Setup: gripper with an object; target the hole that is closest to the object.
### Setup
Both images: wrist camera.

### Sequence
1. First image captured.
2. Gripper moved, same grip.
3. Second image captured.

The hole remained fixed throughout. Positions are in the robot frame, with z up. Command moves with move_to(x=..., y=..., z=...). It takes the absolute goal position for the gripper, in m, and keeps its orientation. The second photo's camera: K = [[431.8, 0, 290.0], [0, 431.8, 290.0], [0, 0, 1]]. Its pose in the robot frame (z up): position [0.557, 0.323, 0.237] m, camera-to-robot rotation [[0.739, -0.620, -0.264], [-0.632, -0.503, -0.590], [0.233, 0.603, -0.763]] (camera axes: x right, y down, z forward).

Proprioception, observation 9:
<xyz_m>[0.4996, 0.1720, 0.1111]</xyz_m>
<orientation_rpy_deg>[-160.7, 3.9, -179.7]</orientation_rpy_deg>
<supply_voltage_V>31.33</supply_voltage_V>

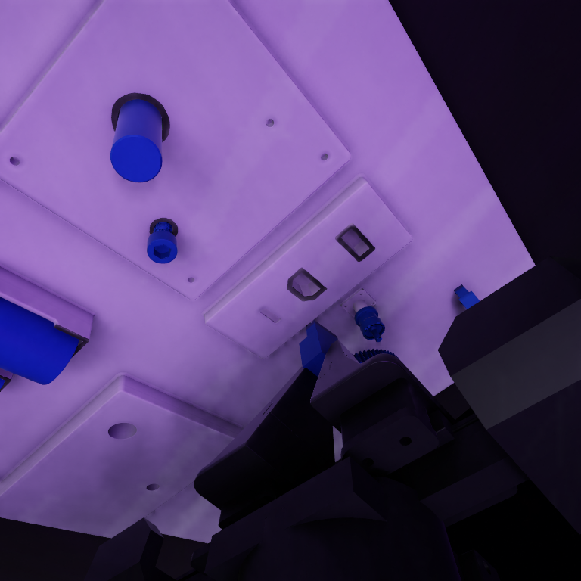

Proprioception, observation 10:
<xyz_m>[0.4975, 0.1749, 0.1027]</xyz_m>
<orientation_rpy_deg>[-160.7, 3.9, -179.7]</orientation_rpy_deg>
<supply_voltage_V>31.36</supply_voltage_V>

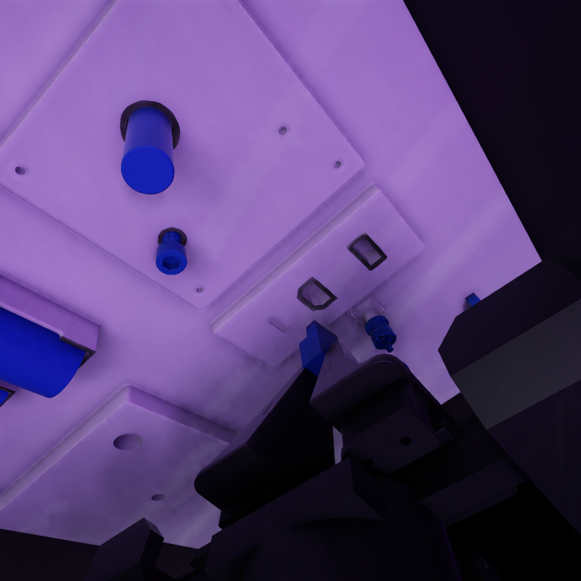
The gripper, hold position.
move_to(x=0.4975, y=0.1749, z=0.1027)
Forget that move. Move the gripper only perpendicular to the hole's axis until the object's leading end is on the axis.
move_to(x=0.5022, y=0.1724, z=0.1027)
